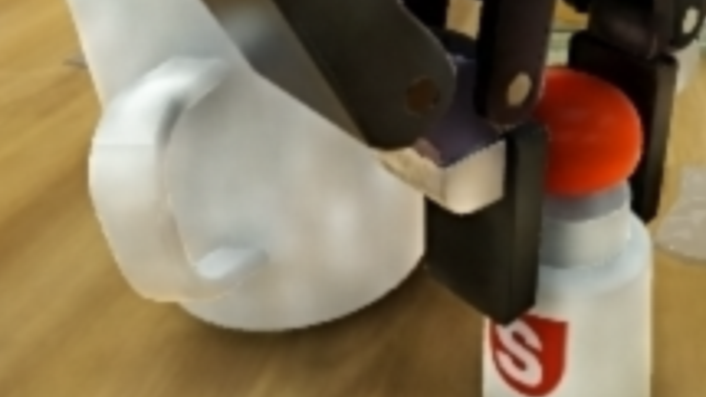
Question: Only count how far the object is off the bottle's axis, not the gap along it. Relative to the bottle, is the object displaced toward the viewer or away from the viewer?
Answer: Away from the viewer

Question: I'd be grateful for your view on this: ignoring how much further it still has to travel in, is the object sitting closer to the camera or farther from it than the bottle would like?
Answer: farther

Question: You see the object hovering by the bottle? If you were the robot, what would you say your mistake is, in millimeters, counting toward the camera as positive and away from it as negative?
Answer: -2.2 mm

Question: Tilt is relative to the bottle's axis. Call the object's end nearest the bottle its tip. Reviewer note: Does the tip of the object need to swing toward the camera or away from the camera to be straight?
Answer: The tip needs to swing 3° toward the camera.

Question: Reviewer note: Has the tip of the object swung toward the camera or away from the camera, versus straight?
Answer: The tip has swung 3° away from the camera.

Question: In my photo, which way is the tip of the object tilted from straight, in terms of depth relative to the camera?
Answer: Away from the camera

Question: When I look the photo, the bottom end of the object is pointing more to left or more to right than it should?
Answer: left

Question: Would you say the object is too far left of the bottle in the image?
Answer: Yes

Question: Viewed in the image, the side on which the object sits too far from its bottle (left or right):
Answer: Left
